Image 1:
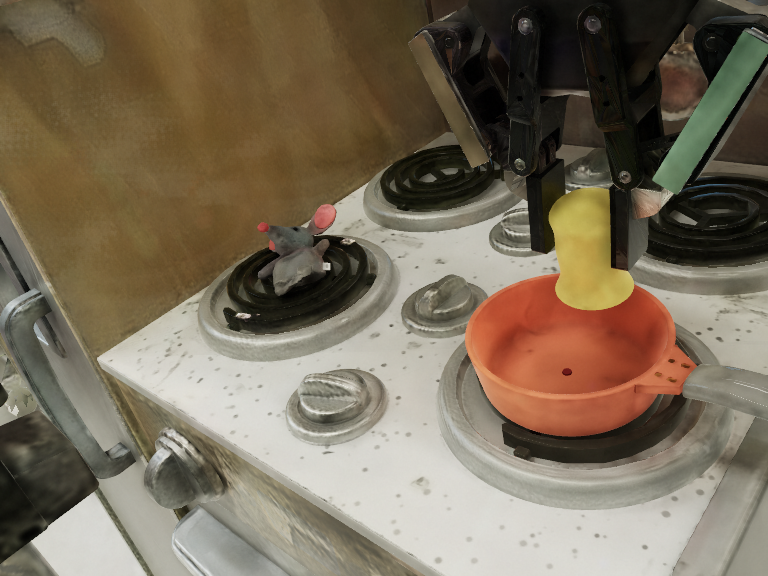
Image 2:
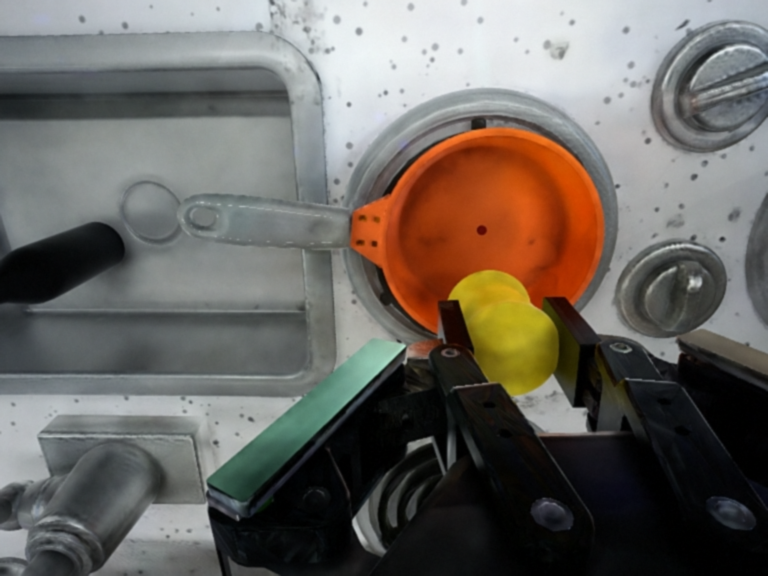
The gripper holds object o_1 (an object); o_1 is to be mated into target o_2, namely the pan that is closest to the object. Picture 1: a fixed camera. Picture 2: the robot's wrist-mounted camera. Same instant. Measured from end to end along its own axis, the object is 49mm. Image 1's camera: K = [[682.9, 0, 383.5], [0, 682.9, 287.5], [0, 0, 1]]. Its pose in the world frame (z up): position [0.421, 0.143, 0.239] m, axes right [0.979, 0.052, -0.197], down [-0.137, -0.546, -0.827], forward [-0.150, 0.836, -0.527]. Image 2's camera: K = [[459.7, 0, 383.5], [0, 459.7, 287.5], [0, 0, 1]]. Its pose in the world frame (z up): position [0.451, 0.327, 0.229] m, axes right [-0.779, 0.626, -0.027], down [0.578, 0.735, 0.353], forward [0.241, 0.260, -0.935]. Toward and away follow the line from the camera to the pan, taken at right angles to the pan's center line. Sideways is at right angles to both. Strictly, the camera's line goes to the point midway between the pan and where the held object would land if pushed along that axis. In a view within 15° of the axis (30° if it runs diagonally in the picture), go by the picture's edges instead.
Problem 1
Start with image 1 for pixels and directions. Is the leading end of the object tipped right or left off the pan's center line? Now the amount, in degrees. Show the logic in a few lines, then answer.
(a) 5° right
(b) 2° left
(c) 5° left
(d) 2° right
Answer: Leading end at (594, 286)
30 mm back along its center line: (589, 232)
If it were straight, that would be at (591, 229)
The difference has a component of 2.3 px left
At about 2.42 px/mm, that's 2.3 / 2.42 = 1.0 mm
Its rear end leans asin(1.0 / 30) = 2° that way, so its leading end points right
Final answer: d
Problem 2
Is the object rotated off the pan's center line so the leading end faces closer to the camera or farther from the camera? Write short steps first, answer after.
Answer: Leading end at (594, 286)
30 mm back along its center line: (589, 232)
If it were straight, that would be at (591, 229)
The difference has a component of 2.7 px closer to the camera
At about 1.14 px/mm, that's 2.7 / 1.14 = 2.4 mm
Its rear end leans asin(2.4 / 30) = 5° that way, so its leading end points farther from the camera
Final answer: Farther
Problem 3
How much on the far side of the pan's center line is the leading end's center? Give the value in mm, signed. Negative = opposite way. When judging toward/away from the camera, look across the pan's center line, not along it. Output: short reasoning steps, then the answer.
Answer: Image 1: leading end at (594, 286), pan at (565, 329)
Image 2: leading end at (487, 310), pan at (490, 244)
Let g be the gap along the axis, d the offset away from image 1's camera, and s the offset to the right in image 1
s ≈ 13.2 mm
In image 1 it looks 18.6 mm out along the axis: 0.79 g + 0.61 d - 0.02 s = 18.6
In image 2 it looks 21.7 mm out along the axis: 0.32 g + 0.94 d - 0.12 s = 21.7
Solving: g = 6.4 mm, d = 22.6 mm
Final answer: 22.6
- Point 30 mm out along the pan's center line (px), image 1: (561, 272)
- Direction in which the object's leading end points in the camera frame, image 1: [0.24, 0.78, 0.58]
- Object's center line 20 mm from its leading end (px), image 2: (497, 328)
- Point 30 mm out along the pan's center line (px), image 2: (506, 267)
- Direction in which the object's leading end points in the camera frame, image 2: [0.04, -0.27, 0.96]
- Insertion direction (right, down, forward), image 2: [0.03, -0.35, 0.94]
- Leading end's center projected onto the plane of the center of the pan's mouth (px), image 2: (484, 304)
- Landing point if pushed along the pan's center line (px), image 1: (594, 298)
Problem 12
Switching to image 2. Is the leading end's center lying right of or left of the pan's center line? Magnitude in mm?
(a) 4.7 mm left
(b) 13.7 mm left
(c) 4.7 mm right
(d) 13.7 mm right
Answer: b
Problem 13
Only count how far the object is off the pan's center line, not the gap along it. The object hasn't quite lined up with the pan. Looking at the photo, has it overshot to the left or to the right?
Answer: It has overshot to the left.
